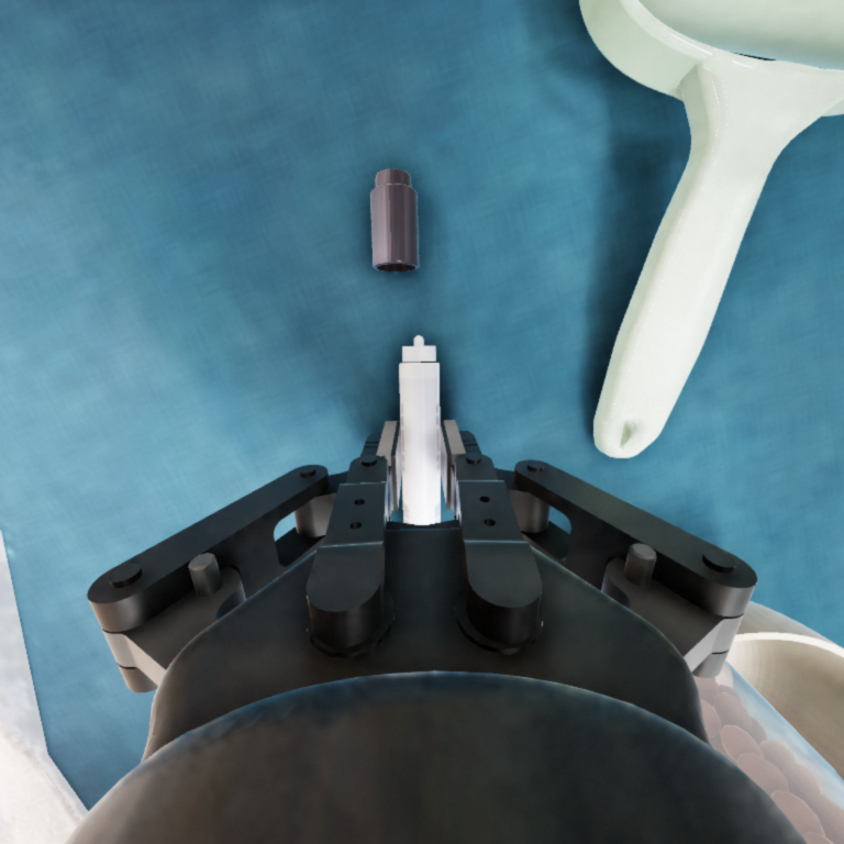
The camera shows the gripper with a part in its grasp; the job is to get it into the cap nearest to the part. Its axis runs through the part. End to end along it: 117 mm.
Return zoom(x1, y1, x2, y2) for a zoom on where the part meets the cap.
zoom(310, 250, 580, 520)
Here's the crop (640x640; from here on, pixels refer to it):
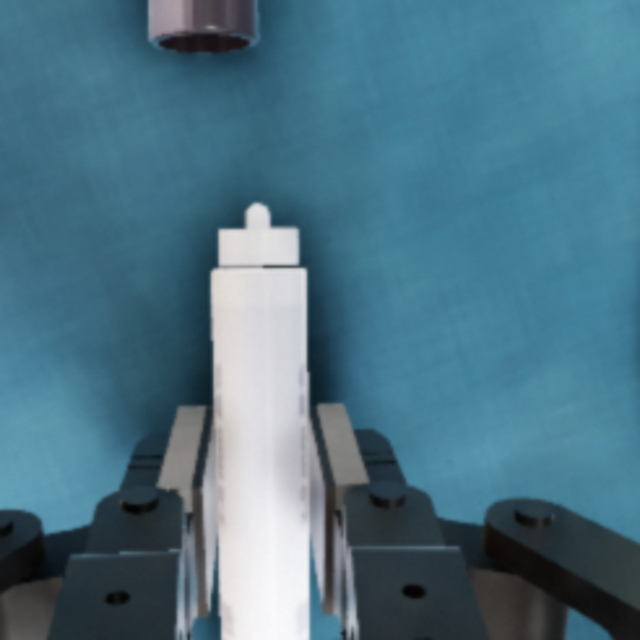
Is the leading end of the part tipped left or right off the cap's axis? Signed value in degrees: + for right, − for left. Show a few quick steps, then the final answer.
Leading end at [257, 203]
50 mm back along its center line: [262, 482]
If it were straight, that would be at [263, 479]
The difference has a component of 0.7 px left
At about 5.39 px/mm, that's 0.7 / 5.39 = 0.1 mm
Its rear end leans asin(0.1 / 50) = 0° that way
Answer: 0
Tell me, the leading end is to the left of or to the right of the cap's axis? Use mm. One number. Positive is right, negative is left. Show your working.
Leading end at [257, 203], cap at [204, 43]
Gap along the axis ≈ 25.9 mm
Pushed straight in, it lands at [254, 44]
Its miss has a component of 49.8 px right
Scale that way ≈ 6.01 px/mm
Offset = 49.8 / 6.01 = 8.3 mm
Answer: 8.3
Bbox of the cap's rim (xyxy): [158, 33, 250, 52]
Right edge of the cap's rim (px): [250, 43]
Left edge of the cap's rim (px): [158, 44]
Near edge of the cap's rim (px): [202, 33]
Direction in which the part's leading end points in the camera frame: [-0.02, -0.98, -0.17]
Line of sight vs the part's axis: 86 deg
